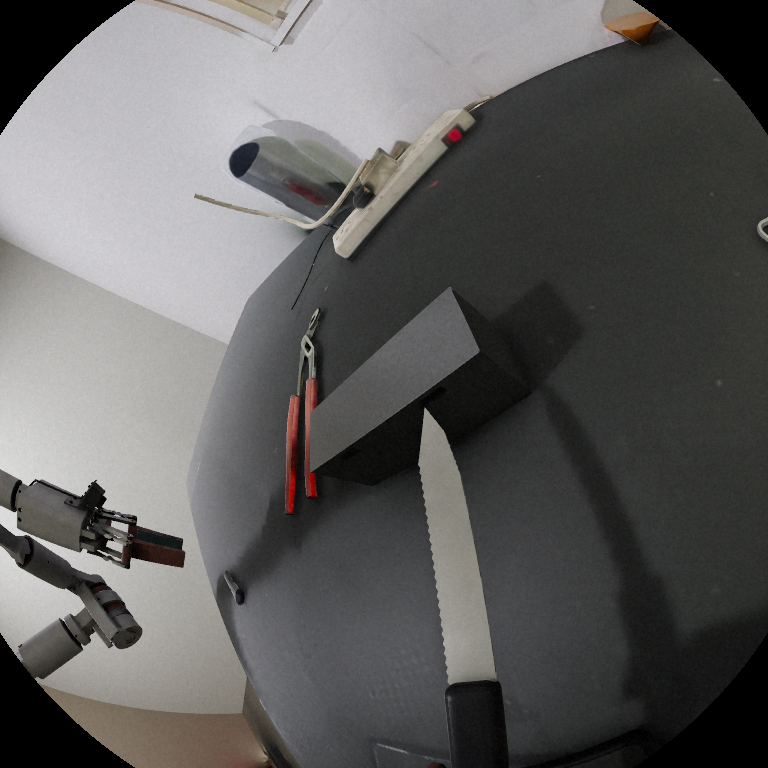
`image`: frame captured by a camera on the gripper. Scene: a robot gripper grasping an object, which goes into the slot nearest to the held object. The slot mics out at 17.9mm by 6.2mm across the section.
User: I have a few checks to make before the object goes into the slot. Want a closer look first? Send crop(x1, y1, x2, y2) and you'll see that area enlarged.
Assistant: crop(330, 360, 510, 540)
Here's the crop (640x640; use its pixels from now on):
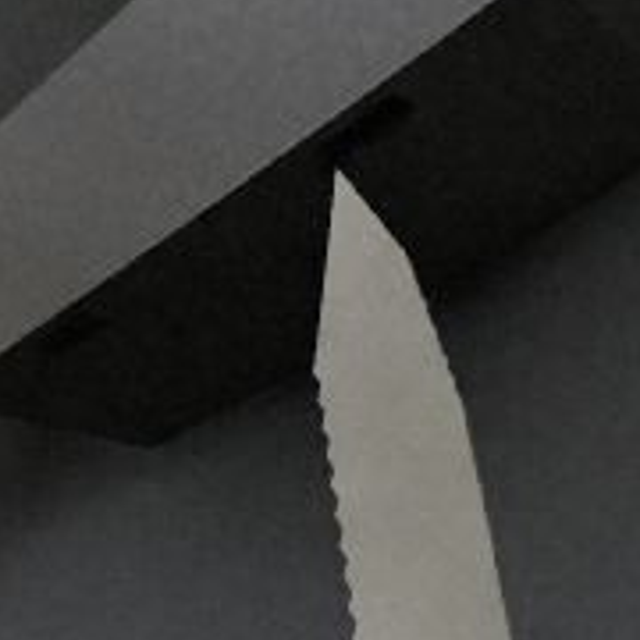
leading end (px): x=339, y=169
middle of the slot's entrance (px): x=356, y=139
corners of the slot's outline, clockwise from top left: x=290, y=167, x=393, y=93, x=425, y=110, x=322, y=181
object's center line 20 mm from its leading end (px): x=367, y=312
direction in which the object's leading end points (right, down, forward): [-0.08, -0.74, 0.67]
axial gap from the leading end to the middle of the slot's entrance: 6.2 mm
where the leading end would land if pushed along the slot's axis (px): x=329, y=129
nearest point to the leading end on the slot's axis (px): x=367, y=179
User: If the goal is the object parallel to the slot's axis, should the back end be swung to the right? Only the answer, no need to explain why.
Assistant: yes
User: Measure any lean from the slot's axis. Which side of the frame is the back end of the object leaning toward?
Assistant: Left
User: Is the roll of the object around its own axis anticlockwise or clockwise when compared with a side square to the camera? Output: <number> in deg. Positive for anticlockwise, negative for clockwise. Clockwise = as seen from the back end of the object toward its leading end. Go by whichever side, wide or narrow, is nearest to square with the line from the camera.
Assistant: 22
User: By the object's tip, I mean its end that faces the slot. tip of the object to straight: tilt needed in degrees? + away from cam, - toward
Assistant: -4°
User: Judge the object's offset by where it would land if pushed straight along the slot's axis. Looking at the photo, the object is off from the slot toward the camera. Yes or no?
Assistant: Yes
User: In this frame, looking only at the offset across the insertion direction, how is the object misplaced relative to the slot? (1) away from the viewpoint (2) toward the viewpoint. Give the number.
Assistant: 2
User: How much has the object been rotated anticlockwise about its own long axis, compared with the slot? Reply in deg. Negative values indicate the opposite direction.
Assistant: -15
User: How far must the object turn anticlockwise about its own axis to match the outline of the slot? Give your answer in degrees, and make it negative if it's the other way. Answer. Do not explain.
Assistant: 15
